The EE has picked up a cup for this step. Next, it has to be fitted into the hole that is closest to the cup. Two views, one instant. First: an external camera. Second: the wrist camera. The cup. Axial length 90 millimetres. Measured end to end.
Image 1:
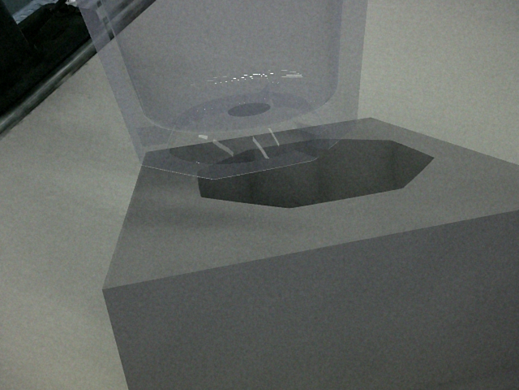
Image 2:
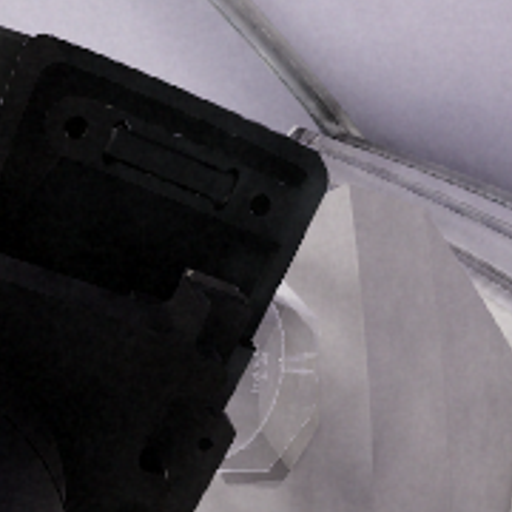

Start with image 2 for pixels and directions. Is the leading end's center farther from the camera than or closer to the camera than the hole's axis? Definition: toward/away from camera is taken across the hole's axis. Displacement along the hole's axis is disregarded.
Closer
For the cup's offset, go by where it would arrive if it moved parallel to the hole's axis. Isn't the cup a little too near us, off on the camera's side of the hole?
Yes
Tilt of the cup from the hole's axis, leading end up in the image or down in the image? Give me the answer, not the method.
Down
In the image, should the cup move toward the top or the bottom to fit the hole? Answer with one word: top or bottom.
bottom
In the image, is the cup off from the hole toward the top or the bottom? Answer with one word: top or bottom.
top
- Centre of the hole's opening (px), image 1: [308, 165]
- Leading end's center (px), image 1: [244, 131]
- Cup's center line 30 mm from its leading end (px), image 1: [229, 26]
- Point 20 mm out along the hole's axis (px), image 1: [302, 102]
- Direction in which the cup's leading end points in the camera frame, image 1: [0.12, 0.88, 0.46]
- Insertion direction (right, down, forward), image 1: [0.12, 0.94, 0.32]
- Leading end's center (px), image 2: [249, 375]
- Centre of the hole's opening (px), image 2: [247, 387]
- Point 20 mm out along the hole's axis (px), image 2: [200, 387]
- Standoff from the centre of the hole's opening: 14.2 mm
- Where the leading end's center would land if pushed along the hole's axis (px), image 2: [282, 375]
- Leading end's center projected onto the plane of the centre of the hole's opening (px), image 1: [250, 176]
